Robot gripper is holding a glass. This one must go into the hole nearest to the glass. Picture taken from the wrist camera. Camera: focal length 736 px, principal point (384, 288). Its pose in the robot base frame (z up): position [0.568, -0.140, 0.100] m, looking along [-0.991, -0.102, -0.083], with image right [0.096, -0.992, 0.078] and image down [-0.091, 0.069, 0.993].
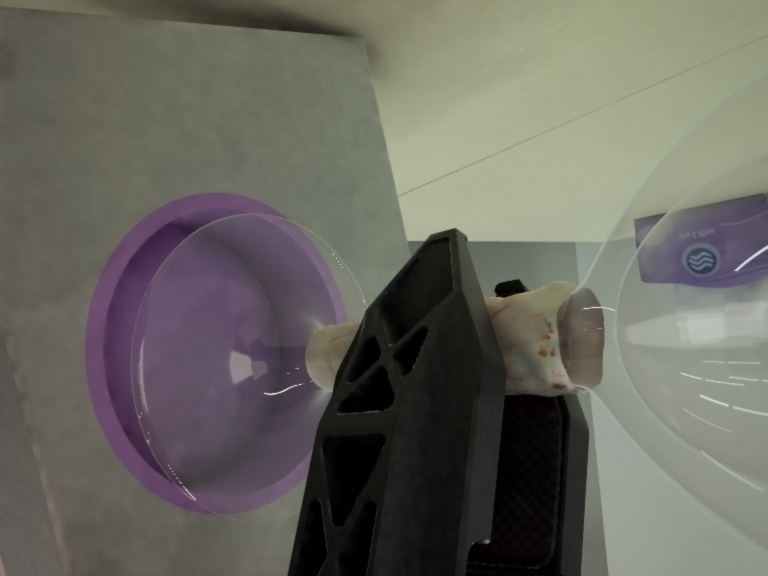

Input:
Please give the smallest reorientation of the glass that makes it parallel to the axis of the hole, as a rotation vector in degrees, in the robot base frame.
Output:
[0, 0, 0]

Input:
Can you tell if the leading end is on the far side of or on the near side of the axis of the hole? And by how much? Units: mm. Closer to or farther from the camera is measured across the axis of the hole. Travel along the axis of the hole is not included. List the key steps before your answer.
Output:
Leading end at (269, 363), hole at (238, 349)
Gap along the axis ≈ 20.7 mm
Pushed straight in, it lands at (215, 367)
Its miss has a component of 24.4 px to the near side
Scale that way ≈ 3.32 px/mm
Offset = 24.4 / 3.32 = 7.3 mm
Final answer: Near side, 7.3 mm

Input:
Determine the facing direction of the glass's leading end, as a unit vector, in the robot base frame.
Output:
[-0.74, 0.67, 0.01]

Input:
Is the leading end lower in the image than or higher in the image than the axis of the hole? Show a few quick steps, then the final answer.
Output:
Leading end at (269, 363), hole at (238, 349)
Gap along the axis ≈ 20.7 mm
Pushed straight in, it lands at (215, 367)
Its miss has a component of 16.4 px toward the bottom of the picture
Scale that way ≈ 4.02 px/mm
Offset = 16.4 / 4.02 = 4.1 mm
Final answer: Lower

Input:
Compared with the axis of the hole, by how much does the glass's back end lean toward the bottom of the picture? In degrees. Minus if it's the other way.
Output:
0

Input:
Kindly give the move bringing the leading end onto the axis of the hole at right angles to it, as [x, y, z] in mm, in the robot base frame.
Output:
[-5.0, -5.4, -4.1]

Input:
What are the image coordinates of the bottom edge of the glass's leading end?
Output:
(281, 518)

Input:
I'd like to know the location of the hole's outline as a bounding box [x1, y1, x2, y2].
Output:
[103, 209, 340, 496]

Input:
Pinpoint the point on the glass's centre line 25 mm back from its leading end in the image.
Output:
(347, 357)

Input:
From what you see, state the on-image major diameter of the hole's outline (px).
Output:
288 px

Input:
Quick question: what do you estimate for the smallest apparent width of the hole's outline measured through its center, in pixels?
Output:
236 px

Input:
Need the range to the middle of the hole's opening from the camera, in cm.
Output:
19.1 cm

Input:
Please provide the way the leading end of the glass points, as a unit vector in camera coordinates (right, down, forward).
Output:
[-0.74, 0.12, 0.67]

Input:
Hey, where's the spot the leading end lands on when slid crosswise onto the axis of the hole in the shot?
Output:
(292, 344)
